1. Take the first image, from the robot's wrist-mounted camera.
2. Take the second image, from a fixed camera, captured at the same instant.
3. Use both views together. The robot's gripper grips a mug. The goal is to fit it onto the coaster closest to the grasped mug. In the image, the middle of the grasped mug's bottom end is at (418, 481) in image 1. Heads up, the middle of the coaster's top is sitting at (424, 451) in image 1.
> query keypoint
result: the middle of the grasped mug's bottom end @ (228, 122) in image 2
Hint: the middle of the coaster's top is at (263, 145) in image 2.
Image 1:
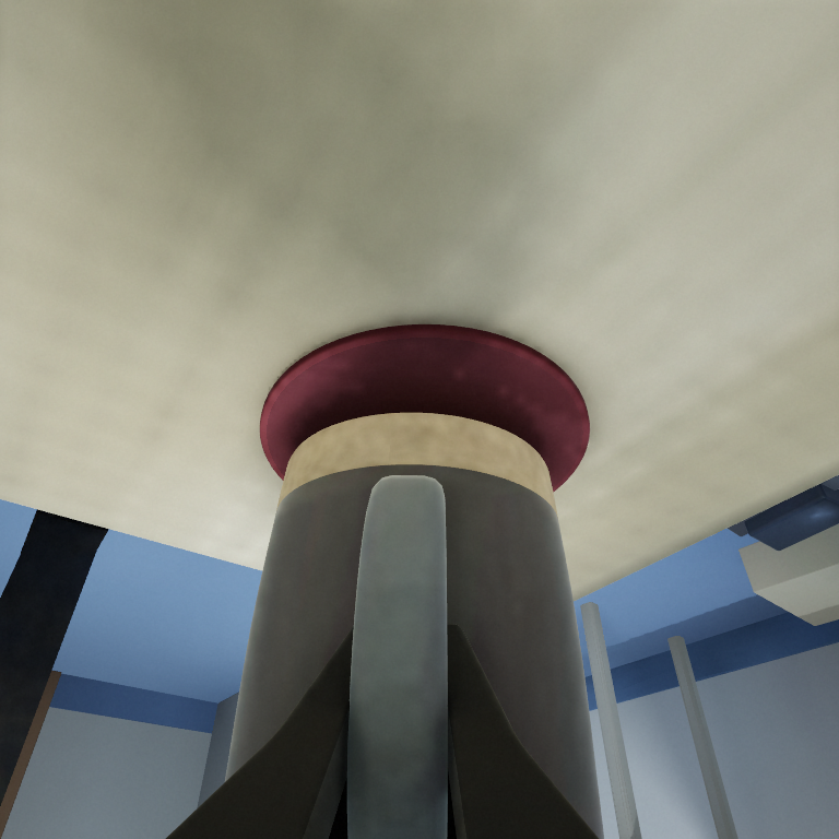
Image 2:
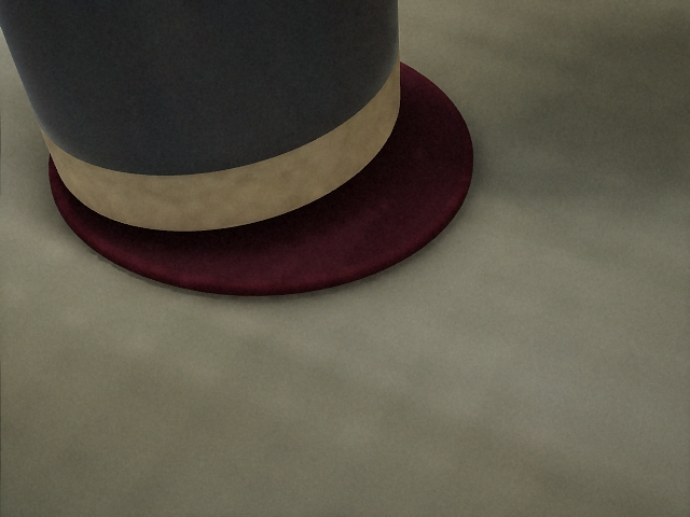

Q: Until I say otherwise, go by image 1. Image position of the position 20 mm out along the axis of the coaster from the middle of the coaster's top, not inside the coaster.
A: (424, 512)

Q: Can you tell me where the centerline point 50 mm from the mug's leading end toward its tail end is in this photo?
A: (414, 666)

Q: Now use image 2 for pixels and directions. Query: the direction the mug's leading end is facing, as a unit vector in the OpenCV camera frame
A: [0.13, 0.75, 0.64]

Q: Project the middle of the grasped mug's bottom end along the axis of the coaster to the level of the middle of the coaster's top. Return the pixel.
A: (229, 143)

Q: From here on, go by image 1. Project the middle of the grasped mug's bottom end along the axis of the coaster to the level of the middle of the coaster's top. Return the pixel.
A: (418, 465)

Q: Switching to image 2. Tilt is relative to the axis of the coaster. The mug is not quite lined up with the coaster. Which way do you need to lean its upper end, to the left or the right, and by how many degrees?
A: To the right, 7°

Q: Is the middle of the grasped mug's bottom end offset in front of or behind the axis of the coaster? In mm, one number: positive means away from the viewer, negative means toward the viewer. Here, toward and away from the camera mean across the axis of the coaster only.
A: 1.6

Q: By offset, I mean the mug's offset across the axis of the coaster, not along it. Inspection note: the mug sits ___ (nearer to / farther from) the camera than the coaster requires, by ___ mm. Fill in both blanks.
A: Farther from, 1.6 mm

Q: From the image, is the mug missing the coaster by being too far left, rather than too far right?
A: Yes

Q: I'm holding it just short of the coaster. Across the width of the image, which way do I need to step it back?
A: To the right.

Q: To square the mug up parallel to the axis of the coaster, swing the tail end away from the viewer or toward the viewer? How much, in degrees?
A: Toward, 1°

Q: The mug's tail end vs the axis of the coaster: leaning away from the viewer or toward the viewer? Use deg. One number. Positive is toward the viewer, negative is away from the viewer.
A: -1
